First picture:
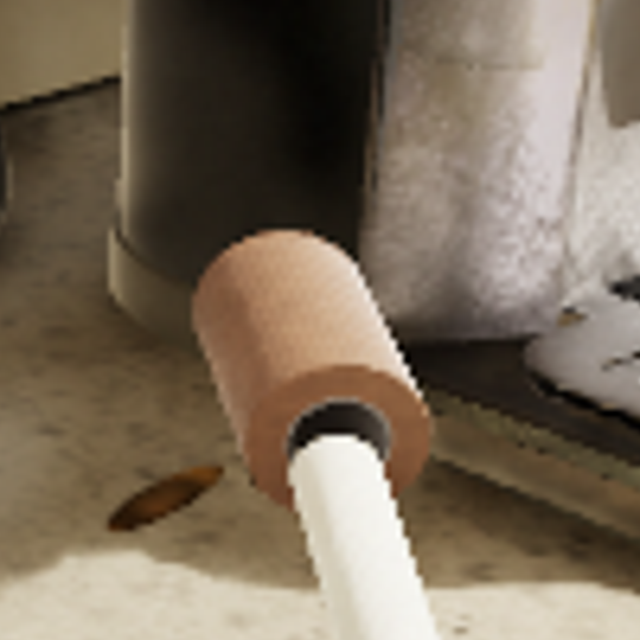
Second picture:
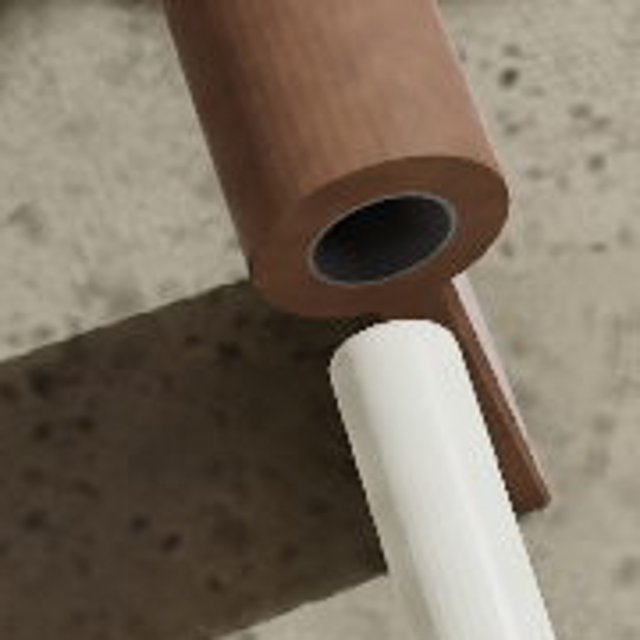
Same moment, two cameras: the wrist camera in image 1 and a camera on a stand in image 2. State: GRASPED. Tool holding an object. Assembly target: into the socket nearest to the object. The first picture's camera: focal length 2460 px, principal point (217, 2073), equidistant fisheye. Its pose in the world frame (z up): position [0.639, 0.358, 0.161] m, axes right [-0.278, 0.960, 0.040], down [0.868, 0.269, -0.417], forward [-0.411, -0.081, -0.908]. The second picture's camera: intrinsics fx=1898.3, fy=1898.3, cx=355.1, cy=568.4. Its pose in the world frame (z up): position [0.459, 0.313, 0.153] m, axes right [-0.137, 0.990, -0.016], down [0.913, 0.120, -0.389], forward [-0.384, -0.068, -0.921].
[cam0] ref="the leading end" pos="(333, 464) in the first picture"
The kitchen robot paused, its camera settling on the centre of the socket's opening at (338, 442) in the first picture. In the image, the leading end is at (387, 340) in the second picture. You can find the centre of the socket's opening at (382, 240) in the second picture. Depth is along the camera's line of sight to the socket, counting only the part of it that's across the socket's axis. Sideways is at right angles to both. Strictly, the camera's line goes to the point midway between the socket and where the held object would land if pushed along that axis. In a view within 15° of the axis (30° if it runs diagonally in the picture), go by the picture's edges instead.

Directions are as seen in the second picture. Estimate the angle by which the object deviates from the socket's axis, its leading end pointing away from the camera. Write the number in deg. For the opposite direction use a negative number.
-6
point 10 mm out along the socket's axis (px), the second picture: (420, 346)

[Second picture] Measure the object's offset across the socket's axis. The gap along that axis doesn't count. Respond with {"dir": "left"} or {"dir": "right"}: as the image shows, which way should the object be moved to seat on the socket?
{"dir": "right"}

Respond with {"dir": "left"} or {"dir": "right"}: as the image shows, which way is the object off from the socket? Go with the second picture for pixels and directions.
{"dir": "left"}
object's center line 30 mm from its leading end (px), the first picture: (375, 621)

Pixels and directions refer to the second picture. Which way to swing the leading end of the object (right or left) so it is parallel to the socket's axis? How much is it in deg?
left, 3°

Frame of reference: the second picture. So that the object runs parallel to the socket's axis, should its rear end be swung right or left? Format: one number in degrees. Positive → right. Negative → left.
3
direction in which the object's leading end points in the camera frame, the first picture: [-0.12, -0.94, 0.31]

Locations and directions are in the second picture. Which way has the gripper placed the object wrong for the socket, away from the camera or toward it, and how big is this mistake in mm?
Toward the camera, 2.8 mm.
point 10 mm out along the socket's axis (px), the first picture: (355, 482)
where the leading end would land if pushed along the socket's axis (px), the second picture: (349, 233)
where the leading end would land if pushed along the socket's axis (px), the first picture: (316, 426)
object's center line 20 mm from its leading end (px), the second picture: (460, 584)

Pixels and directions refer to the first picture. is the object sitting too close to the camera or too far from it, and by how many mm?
too close to the camera, 3.2 mm

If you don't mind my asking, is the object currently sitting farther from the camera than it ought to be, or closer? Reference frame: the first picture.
closer
